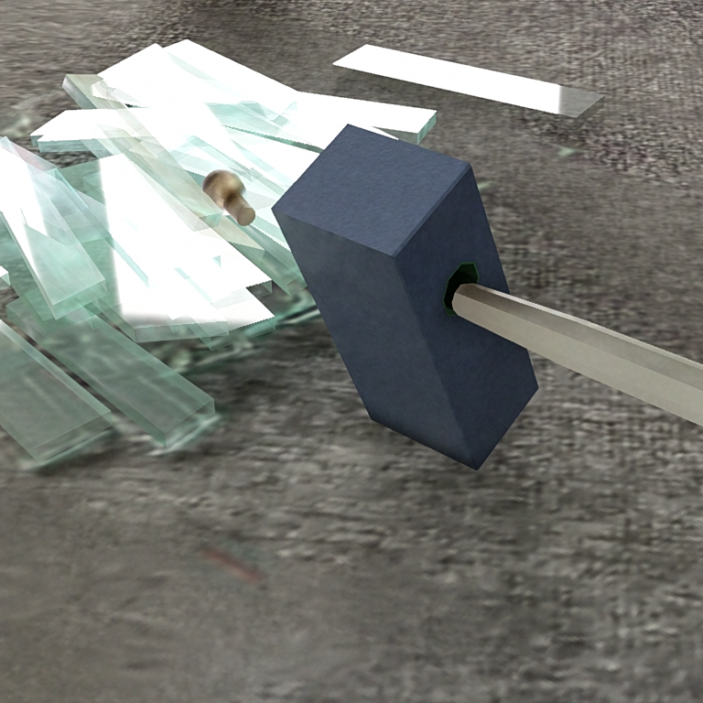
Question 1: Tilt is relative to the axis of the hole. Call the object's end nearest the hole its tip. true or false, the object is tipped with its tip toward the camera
true

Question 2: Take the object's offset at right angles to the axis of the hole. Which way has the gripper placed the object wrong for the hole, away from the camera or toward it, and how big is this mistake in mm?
Toward the camera, 1 mm.

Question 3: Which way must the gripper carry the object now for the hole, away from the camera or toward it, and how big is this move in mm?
Away from the camera, 1 mm.

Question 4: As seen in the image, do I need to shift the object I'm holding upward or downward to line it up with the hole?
upward

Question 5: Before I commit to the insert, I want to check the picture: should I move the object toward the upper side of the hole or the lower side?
Move it toward the upper side in the picture.
